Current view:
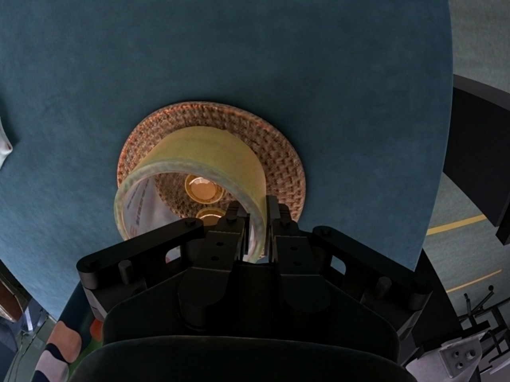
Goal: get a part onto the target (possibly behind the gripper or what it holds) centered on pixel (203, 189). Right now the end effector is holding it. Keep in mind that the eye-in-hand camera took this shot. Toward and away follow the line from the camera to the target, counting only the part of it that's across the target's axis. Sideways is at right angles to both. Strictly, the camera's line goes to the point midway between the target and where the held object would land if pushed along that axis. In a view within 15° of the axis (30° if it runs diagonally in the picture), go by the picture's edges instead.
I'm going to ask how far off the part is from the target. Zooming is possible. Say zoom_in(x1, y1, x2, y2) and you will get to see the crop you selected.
zoom_in(130, 100, 330, 300)
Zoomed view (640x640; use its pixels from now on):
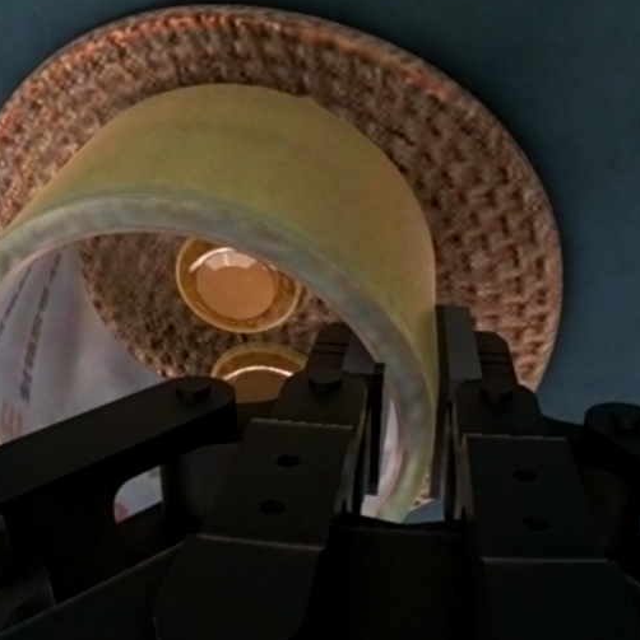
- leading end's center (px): (236, 273)
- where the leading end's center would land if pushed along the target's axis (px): (238, 269)
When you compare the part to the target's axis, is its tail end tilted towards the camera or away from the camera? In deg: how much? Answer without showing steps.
0°
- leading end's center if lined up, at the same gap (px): (233, 290)
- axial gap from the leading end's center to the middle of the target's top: 1.7 mm
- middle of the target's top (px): (234, 286)
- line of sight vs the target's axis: 35°
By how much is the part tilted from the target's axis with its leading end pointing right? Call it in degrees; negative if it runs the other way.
0
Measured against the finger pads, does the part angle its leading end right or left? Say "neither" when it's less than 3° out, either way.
neither
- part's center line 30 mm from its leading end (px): (205, 351)
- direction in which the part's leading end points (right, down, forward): [0.04, -0.53, 0.85]
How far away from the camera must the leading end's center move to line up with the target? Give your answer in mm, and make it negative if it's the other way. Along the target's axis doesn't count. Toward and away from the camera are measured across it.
4.9
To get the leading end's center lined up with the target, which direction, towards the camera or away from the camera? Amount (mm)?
away, 4.9 mm
